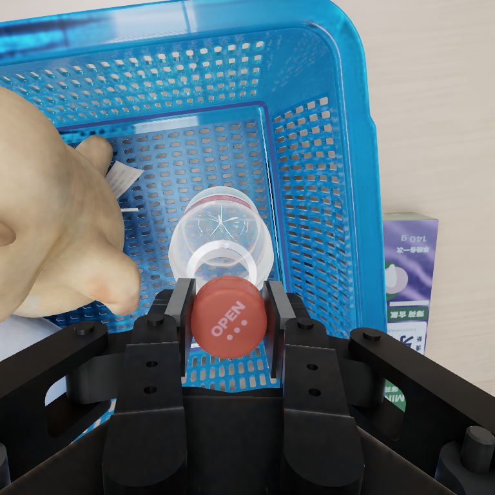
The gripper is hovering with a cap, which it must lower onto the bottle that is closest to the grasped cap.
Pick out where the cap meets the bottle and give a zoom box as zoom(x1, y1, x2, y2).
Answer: zoom(160, 200, 310, 350)
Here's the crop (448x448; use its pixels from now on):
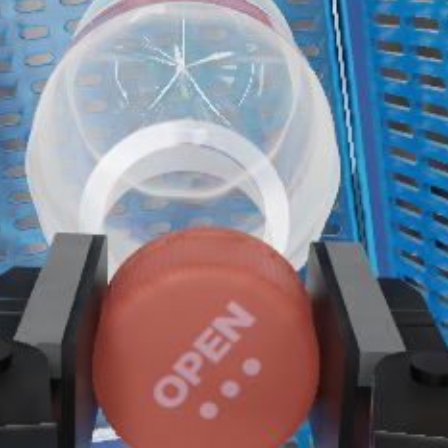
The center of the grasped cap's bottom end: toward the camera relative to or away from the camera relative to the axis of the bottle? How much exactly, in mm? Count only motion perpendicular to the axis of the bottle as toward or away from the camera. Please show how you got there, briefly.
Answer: Leading end at x=206, y=328, bottle at x=184, y=224
Gap along the axis ≈ 22.3 mm
Pushed straight on, it lands at x=203, y=272
Its miss has a component of 47.7 px away from the camera
Scale that way ≈ 6.24 px/mm
Offset = 47.7 / 6.24 = 7.6 mm
Answer: 7.6 mm away
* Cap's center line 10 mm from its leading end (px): x=206, y=358
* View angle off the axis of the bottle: 17 degrees
